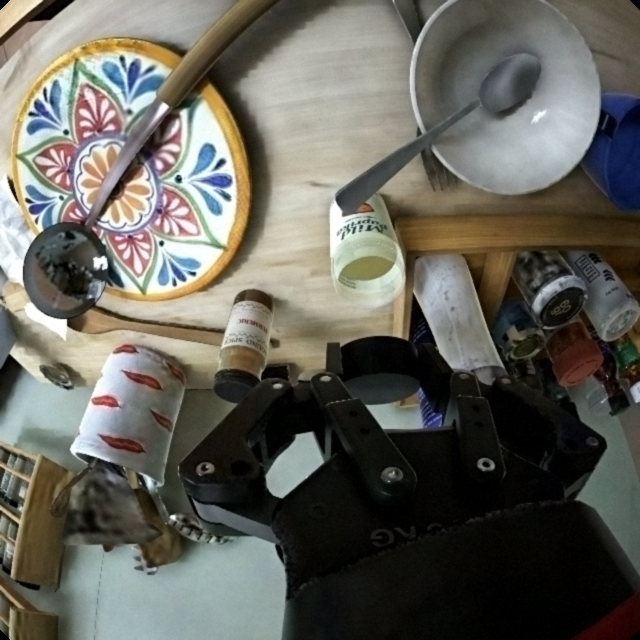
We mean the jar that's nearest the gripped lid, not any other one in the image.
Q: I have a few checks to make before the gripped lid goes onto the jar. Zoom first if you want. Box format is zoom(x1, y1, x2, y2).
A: zoom(260, 260, 470, 470)
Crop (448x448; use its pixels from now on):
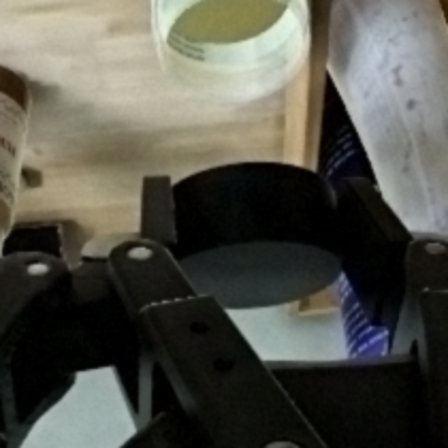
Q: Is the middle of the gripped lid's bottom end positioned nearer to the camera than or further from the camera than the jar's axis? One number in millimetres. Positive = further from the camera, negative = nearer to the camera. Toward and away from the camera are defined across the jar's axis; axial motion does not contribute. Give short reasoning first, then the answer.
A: Leading end at [246, 208], jar at [235, 49]
Gap along the axis ≈ 37.0 mm
Pushed straight on, it lands at [234, 110]
Its miss has a component of 60.3 px further from the camera
Scale that way ≈ 2.43 px/mm
Offset = 60.3 / 2.43 = 24.8 mm
Answer: 24.8
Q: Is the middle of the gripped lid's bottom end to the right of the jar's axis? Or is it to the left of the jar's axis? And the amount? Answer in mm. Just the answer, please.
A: Left, 2.8 mm
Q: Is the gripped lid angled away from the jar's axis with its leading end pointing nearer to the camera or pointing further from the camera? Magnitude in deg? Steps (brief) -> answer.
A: Leading end at [246, 208]
20 mm back along its center line: [251, 276]
If it were straight, that would be at [253, 271]
The difference has a component of 4.9 px further from the camera
At about 1.88 px/mm, that's 4.9 / 1.88 = 2.6 mm
Its back end leans asin(2.6 / 20) = 7° that way, so its leading end points nearer to the camera
Answer: Nearer, 7 degrees
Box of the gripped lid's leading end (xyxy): [156, 161, 335, 245]
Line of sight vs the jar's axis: 41 degrees
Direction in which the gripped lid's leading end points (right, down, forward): [0.02, -0.82, 0.57]
